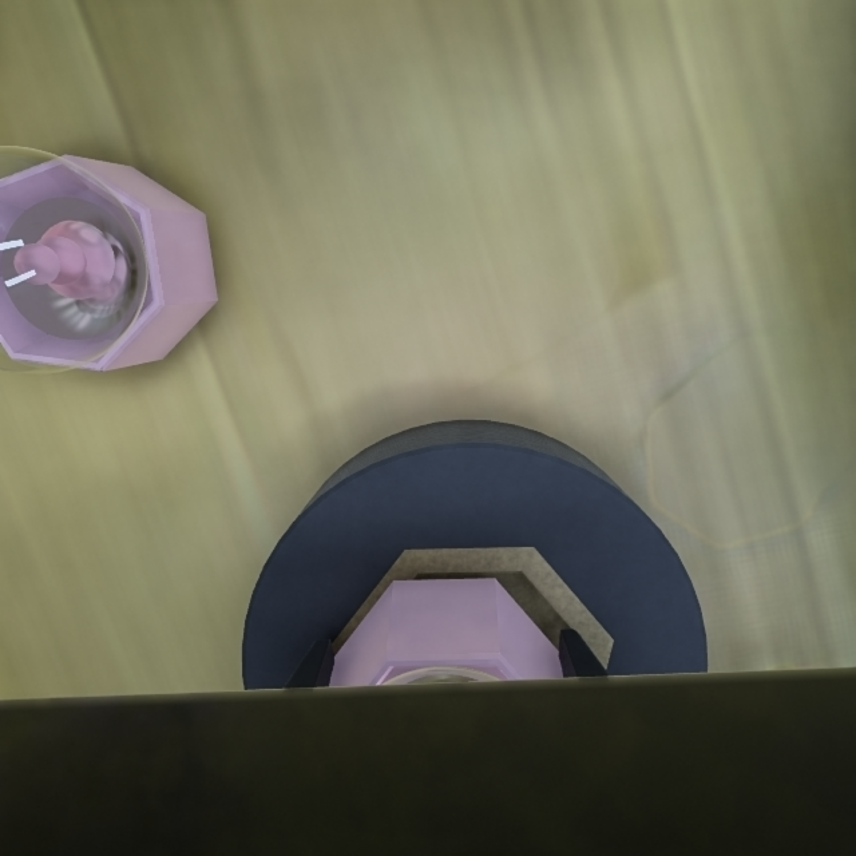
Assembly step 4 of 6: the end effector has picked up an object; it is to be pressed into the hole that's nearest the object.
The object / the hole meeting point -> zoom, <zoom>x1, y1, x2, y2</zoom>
<zoom>200, 406, 650, 856</zoom>
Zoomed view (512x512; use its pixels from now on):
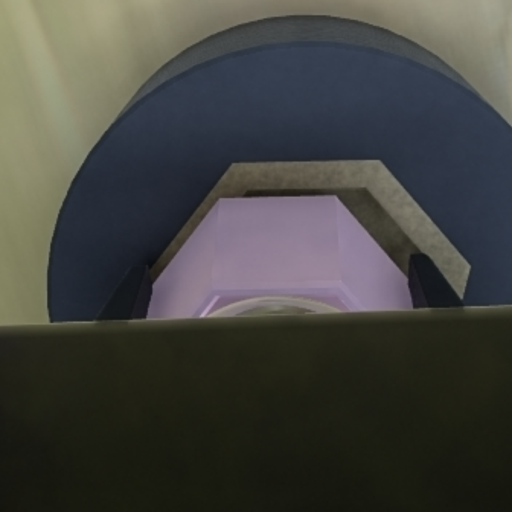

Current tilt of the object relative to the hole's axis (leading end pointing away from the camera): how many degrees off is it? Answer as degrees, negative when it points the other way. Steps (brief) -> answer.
Leading end at (280, 307)
10 mm back along its center line: (281, 334)
If it were straight, that would be at (280, 335)
The difference has a component of 1.0 px nearer to the camera
At about 5.05 px/mm, that's 1.0 / 5.05 = 0.2 mm
Its rear end leans asin(0.2 / 10) = 1° that way, so its leading end points further from the camera
=> 1
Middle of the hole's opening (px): (309, 303)
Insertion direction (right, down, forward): [0.03, -0.16, 0.99]
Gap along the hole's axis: 1.0 mm
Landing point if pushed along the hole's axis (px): (280, 304)
